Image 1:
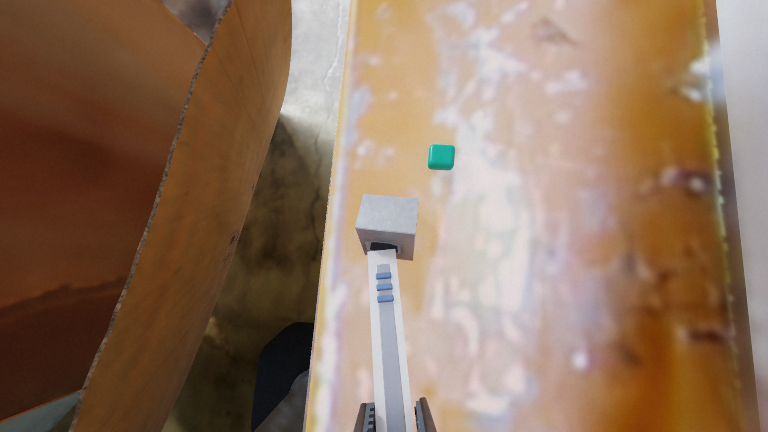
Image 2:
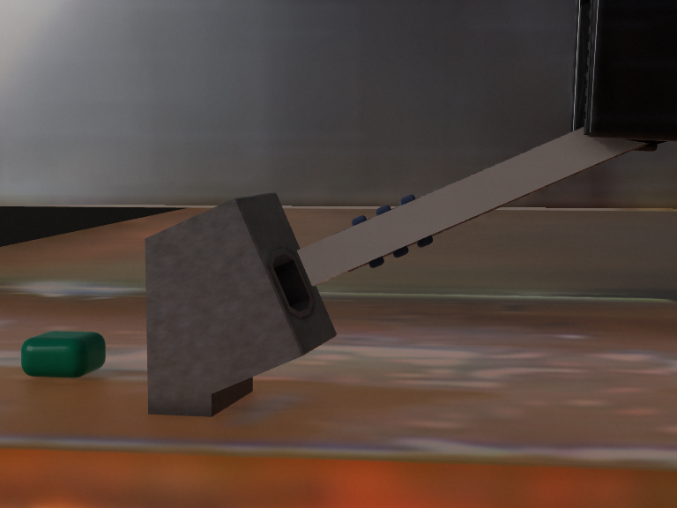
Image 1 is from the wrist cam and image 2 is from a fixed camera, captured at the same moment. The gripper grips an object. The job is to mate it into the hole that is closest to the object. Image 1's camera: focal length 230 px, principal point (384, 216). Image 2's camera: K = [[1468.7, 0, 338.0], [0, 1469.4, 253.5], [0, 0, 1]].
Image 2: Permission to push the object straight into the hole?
Not yet. Tilt the object's back end 14 degrees closer to the camera, pivoting on its leading end. Shift the object 1.9 mm down in the image. Then slide it straight in.

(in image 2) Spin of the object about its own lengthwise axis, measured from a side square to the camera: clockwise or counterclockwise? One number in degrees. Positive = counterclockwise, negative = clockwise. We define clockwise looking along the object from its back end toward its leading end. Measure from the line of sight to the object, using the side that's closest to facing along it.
-2

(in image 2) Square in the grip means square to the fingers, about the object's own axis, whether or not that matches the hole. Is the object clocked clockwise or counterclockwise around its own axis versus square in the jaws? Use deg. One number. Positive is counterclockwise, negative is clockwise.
-1
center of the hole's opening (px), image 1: (383, 247)
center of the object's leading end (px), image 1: (381, 253)
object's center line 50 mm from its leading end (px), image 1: (388, 333)
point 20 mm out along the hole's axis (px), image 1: (378, 275)
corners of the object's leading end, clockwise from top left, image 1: (367, 251), (395, 248), (395, 254), (369, 257)
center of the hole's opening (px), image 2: (291, 282)
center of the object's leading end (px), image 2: (305, 268)
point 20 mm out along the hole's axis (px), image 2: (358, 253)
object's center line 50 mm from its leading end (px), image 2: (478, 194)
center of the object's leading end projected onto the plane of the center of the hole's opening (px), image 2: (289, 275)
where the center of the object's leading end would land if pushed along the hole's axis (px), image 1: (383, 246)
